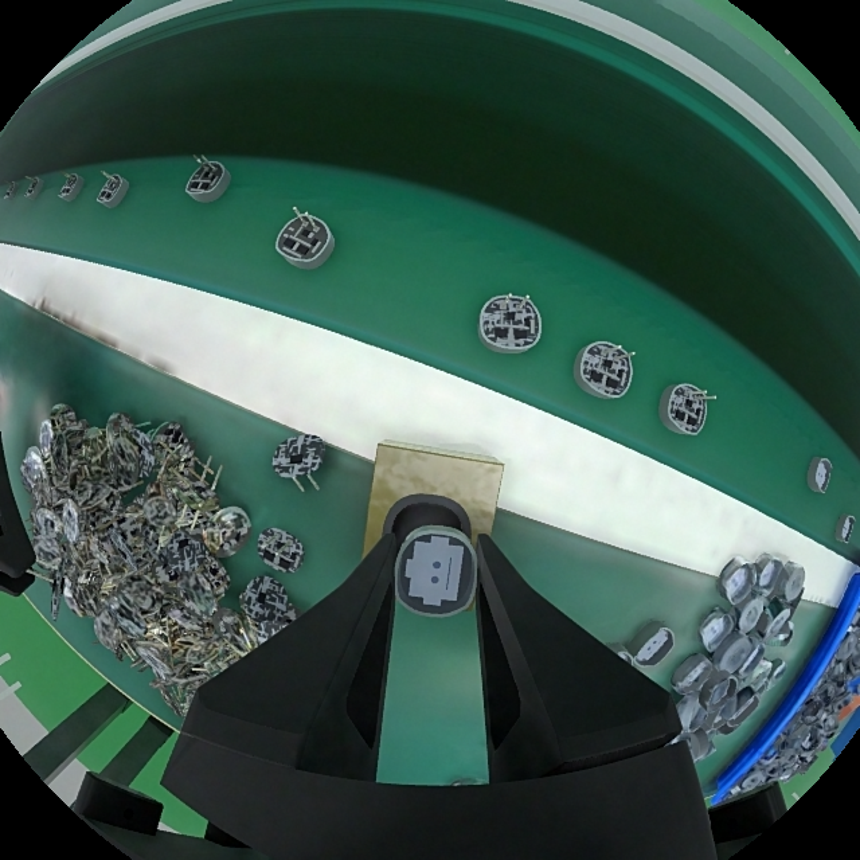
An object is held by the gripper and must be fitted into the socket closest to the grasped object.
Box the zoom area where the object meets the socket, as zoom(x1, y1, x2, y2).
zoom(350, 460, 530, 640)
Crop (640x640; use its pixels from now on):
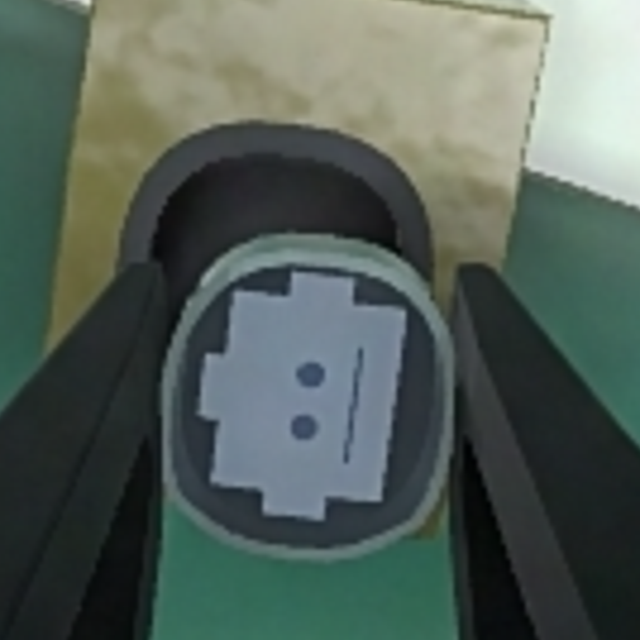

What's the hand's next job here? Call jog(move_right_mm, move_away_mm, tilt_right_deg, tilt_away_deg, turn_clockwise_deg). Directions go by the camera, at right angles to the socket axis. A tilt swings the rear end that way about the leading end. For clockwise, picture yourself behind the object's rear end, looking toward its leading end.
jog(-3.8, 0.1, 1, 8, 0)
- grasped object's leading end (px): [308, 381]
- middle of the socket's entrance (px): [272, 294]
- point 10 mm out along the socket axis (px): [270, 327]
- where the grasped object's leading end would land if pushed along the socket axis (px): [306, 294]
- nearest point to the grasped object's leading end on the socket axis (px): [267, 381]
